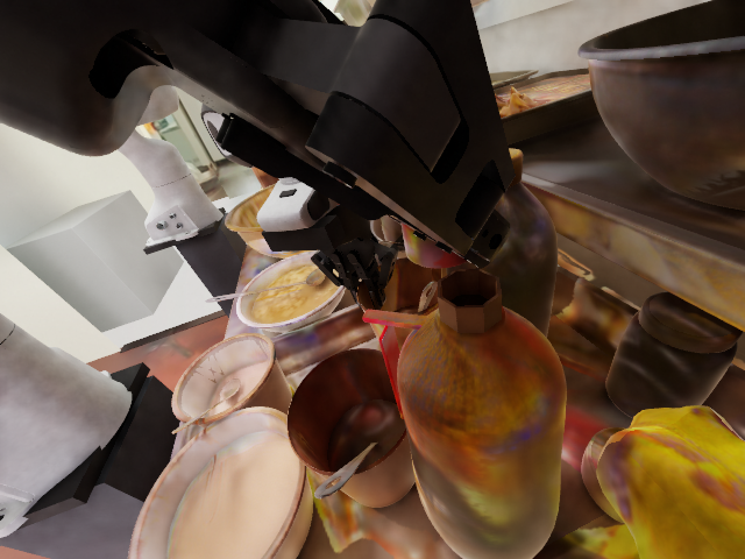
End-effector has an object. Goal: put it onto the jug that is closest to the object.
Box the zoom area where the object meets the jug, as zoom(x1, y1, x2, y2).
zoom(340, 160, 540, 360)
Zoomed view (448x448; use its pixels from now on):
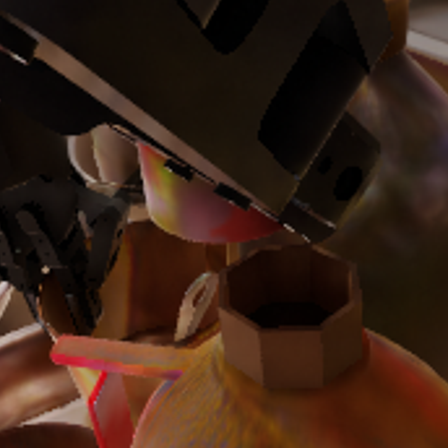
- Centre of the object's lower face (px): [228, 199]
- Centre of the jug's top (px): [286, 284]

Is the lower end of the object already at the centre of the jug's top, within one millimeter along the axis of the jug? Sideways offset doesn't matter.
No
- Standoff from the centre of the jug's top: 13.0 mm
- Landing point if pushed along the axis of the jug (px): [234, 246]

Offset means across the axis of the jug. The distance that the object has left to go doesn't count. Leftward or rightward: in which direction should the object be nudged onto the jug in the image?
Rightward

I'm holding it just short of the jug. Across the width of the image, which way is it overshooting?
To the left.

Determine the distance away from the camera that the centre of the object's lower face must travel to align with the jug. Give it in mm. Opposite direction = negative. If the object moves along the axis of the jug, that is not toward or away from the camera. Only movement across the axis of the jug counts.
-15.3

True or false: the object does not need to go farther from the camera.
True
